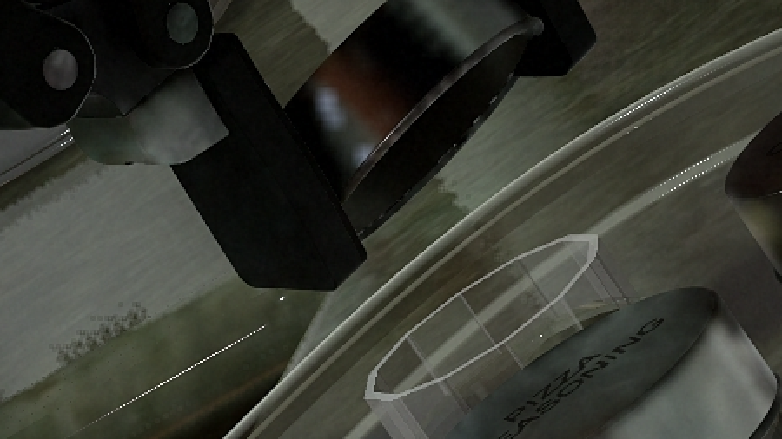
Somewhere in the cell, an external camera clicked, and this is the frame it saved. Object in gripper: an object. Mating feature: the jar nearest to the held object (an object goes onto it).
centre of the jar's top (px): (481, 316)
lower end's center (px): (428, 146)
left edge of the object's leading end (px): (310, 267)
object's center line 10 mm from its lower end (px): (374, 94)
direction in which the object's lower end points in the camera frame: [0.71, 0.69, -0.16]
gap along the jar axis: 23 mm
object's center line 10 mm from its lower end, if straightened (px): (386, 84)
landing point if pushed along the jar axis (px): (521, 282)
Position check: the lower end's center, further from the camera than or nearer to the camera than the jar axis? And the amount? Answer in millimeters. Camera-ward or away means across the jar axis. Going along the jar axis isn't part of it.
3 mm further
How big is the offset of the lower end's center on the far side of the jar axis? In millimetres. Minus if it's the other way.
3
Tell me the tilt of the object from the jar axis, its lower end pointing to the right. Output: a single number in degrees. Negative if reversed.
12
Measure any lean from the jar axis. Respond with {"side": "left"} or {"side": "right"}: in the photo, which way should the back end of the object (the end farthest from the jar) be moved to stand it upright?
{"side": "right"}
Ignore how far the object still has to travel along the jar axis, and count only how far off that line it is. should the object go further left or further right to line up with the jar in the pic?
further left
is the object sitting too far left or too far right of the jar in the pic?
too far right
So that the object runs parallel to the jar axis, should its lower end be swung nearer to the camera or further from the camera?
further
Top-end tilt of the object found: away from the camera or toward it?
The top end is tilted 21° away from the camera.
